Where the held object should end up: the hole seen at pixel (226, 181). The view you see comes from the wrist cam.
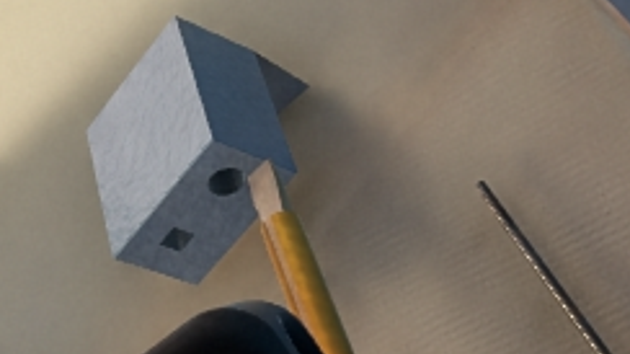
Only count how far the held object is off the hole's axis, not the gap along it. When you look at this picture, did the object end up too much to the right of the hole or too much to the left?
right
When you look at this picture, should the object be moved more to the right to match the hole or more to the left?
left
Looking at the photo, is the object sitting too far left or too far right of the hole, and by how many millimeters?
Too far right, 6.6 mm
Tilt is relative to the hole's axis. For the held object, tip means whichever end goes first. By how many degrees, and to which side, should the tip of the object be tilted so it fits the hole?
4° to the right
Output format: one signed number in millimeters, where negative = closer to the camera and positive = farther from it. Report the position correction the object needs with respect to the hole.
2.8
